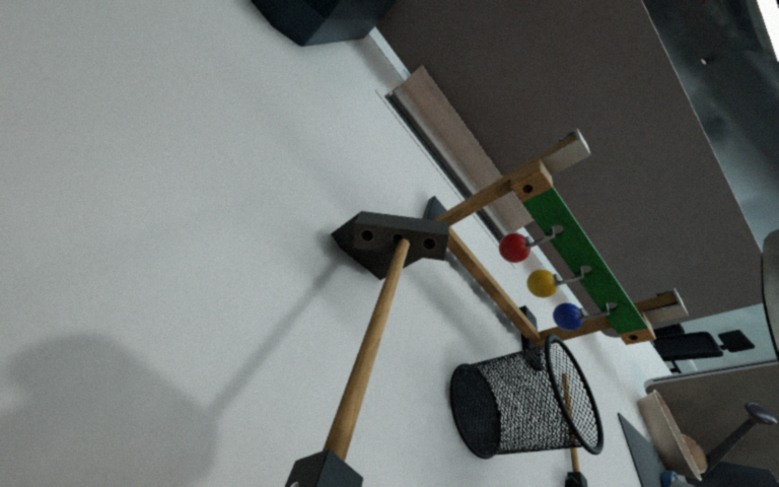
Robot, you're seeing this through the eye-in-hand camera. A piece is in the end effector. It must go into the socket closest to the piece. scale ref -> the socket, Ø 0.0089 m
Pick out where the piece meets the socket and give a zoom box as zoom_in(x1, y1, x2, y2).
zoom_in(350, 180, 460, 290)
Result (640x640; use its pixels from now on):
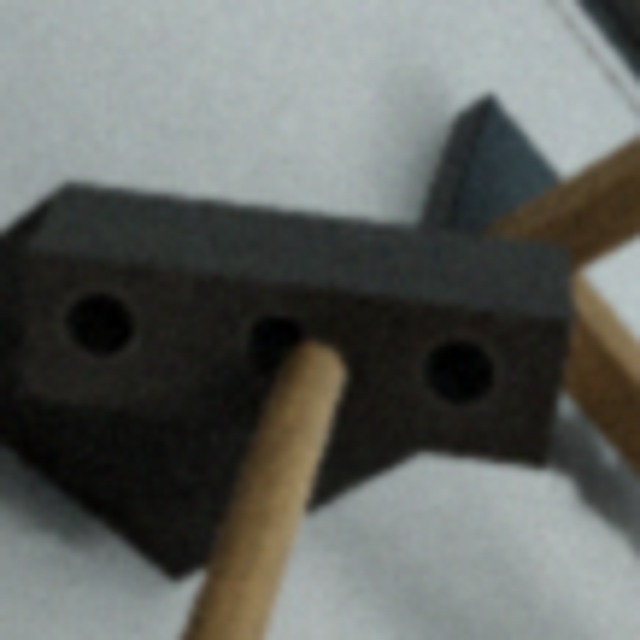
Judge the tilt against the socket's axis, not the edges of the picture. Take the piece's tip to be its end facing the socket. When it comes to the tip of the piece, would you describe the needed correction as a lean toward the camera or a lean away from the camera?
Away
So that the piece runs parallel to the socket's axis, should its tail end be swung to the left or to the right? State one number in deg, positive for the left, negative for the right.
-2
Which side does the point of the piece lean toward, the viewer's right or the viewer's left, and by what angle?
The viewer's right, 2°
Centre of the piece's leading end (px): [313, 366]
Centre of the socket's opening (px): [277, 348]
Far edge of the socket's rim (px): [270, 379]
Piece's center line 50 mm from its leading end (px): [240, 588]
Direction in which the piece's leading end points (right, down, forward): [0.19, -0.46, 0.87]
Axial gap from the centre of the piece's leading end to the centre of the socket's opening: 3.6 mm
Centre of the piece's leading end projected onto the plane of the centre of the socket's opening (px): [316, 355]
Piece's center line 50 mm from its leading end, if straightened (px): [267, 569]
